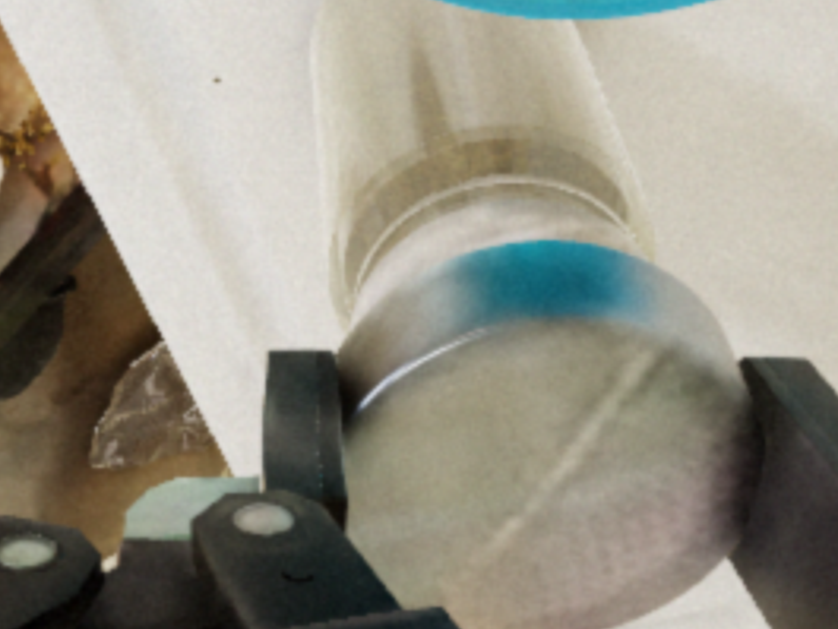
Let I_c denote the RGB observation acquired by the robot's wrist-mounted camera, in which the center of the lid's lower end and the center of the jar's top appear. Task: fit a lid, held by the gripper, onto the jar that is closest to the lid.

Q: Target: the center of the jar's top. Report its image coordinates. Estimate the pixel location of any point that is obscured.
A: (511, 359)
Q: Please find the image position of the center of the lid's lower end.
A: (524, 409)
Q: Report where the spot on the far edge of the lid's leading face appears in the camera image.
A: (557, 552)
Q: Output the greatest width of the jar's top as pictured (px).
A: 324 px
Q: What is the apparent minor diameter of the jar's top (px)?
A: 253 px
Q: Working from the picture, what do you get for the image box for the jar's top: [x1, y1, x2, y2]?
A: [352, 223, 674, 481]
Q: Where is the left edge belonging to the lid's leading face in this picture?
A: (324, 451)
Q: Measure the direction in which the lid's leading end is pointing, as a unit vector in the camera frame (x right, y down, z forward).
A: [0.02, -0.61, 0.79]
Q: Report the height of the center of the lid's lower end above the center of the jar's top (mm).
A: 18.0 mm
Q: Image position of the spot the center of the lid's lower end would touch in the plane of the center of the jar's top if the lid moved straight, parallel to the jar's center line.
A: (502, 315)
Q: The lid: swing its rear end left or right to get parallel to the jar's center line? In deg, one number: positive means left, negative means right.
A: -1
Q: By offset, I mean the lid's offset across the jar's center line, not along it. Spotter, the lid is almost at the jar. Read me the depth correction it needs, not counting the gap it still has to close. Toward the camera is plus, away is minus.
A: -6.6 mm
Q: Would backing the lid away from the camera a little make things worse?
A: No
